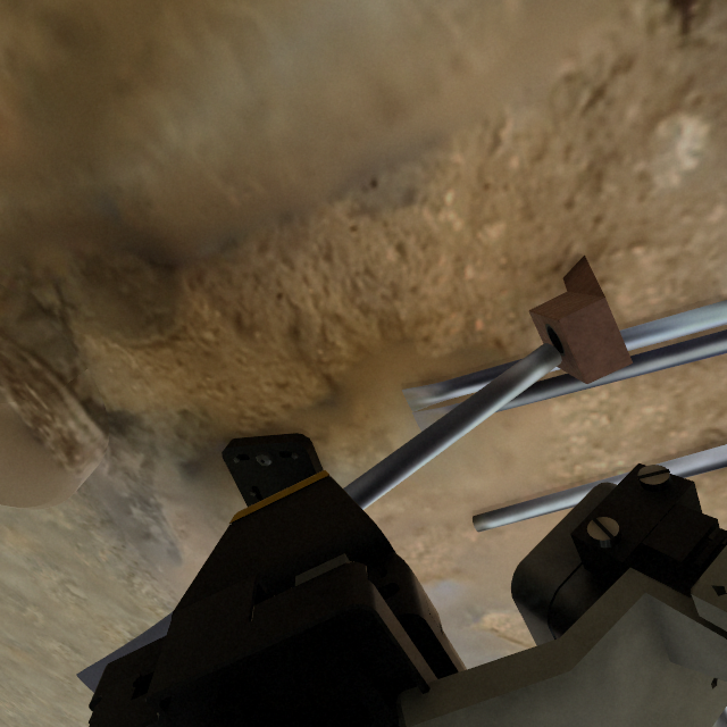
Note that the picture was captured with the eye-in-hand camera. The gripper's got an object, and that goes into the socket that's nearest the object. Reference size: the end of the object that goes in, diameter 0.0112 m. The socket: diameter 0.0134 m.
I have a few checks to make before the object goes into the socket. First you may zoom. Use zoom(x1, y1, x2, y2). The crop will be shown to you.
zoom(500, 310, 620, 430)
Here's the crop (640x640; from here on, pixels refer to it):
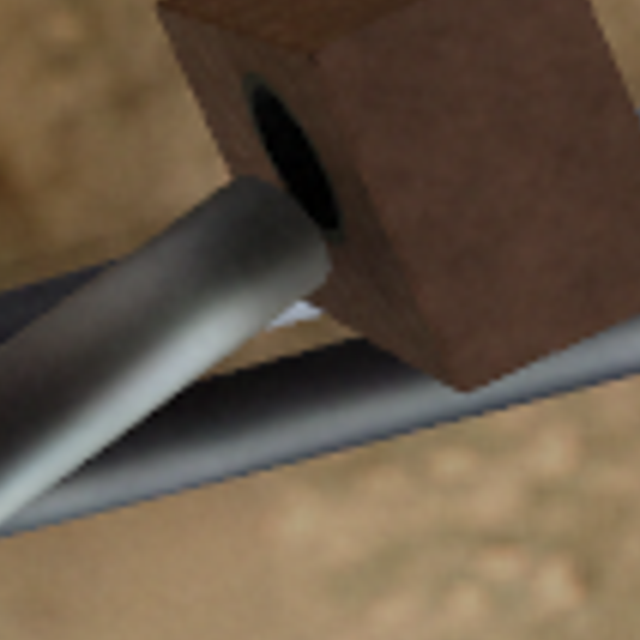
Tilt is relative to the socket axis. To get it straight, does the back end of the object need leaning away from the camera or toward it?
Away from the camera
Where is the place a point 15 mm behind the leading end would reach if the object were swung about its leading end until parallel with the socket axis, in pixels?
(106, 313)
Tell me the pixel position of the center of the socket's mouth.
(293, 158)
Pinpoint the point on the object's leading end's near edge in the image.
(308, 213)
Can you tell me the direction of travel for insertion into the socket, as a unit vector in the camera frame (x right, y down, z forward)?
[0.89, -0.44, -0.13]
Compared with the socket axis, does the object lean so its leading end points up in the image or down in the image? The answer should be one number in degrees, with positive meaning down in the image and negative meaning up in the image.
-9
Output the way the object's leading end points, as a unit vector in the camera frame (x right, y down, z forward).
[0.81, -0.54, 0.22]
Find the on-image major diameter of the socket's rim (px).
164
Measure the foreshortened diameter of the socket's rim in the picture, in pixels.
40
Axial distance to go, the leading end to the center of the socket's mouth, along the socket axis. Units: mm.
4 mm
